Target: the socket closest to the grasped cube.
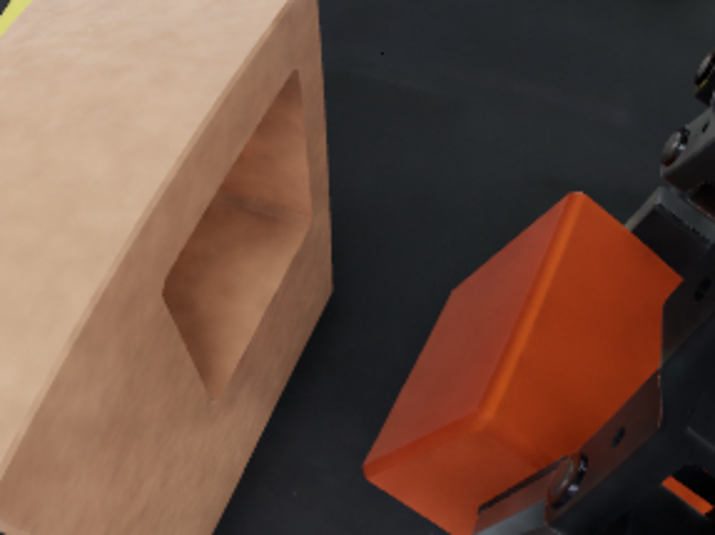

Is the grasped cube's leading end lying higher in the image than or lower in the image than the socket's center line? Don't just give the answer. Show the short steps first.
Leading end at [461, 336], socket at [253, 247]
Gap along the axis ≈ 41.3 mm
Pushed straight in, it lands at [252, 256]
Its miss has a component of 9.3 px toward the bottom of the picture
Scale that way ≈ 5.23 px/mm
Offset = 9.3 / 5.23 = 1.8 mm
Final answer: Lower
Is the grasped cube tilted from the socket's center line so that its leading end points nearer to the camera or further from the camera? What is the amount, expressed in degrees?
15° nearer
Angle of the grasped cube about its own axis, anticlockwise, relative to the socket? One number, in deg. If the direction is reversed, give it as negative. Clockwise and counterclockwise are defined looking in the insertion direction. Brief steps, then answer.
Across its leading end, its midline runs from [406, 450] to [506, 242]
Matched to the socket, that would run from [402, 451] to [509, 239]
So it's rolled about 3° clockwise
Final answer: -3
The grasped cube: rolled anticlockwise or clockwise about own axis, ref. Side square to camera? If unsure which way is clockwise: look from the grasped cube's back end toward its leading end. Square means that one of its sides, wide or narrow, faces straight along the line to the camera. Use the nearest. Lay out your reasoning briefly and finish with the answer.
Across its leading end, its midline runs from [406, 450] to [506, 242]
Square to the camera, that would run from [386, 446] to [535, 226]
So it's rolled about 32° clockwise
Final answer: Clockwise
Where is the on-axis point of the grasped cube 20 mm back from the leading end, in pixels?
[547, 399]
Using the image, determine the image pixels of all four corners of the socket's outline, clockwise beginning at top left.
[298, 62], [312, 222], [214, 408], [158, 289]
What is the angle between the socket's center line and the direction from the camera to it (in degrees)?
71
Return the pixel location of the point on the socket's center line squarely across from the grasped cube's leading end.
[465, 327]
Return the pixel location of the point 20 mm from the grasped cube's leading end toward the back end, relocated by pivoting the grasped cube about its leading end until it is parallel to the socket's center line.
[564, 383]
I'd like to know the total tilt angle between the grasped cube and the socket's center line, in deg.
19
